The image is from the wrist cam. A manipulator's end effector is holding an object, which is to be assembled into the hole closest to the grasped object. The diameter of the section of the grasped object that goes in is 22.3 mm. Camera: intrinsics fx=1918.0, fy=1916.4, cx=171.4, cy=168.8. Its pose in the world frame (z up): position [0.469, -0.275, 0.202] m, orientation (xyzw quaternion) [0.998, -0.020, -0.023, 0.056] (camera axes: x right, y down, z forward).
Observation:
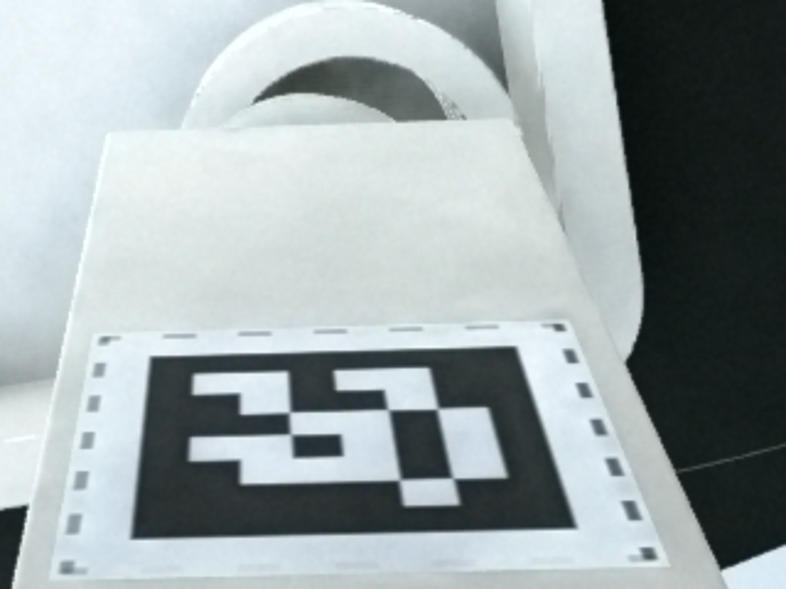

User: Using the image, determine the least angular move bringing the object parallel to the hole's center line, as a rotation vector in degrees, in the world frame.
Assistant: [-12, 0, 0]
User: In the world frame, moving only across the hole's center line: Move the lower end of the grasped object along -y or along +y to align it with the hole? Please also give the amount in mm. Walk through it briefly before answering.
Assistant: Move right ≈ 4.4 mm, along [1.00, -0.04, 0.00]
Move down in the image ≈ -0.1 mm, along [-0.04, -1.00, 0.00]
y: 4.4 × -0.04 + -0.1 × -1.0 = -0.1 mm
=> -y, 0.1 mm
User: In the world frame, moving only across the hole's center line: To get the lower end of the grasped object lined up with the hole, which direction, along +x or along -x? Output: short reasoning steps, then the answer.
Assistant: Move right ≈ 4.4 mm, along [1.00, -0.04, 0.00]
Move down in the image ≈ -0.1 mm, along [-0.04, -1.00, 0.00]
x: 4.4 × 1.0 + -0.1 × -0.04 = 4.4 mm
=> +x
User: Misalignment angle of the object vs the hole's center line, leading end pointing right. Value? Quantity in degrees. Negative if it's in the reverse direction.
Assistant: -1
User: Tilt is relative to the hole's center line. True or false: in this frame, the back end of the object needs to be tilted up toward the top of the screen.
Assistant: True
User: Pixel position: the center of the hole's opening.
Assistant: (349, 190)
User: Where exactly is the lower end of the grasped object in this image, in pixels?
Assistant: (301, 198)
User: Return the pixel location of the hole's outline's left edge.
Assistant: (215, 190)
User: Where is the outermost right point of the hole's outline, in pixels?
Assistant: (484, 191)
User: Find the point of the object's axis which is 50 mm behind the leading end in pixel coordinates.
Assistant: (327, 458)
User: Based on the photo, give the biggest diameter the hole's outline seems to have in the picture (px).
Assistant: 266 px
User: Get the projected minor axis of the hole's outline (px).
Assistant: 260 px
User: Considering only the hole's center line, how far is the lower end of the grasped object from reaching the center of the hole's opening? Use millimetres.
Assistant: Hard to tell from nearly end-on: probably 0 to 14 mm. A side view would settle it.
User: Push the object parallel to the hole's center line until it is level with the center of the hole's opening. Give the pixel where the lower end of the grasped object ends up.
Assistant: (300, 192)
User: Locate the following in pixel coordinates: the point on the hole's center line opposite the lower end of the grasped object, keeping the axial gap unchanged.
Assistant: (351, 196)
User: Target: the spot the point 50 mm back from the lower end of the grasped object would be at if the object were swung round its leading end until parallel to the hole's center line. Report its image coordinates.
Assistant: (320, 299)
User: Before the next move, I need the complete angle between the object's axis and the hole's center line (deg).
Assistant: 12°
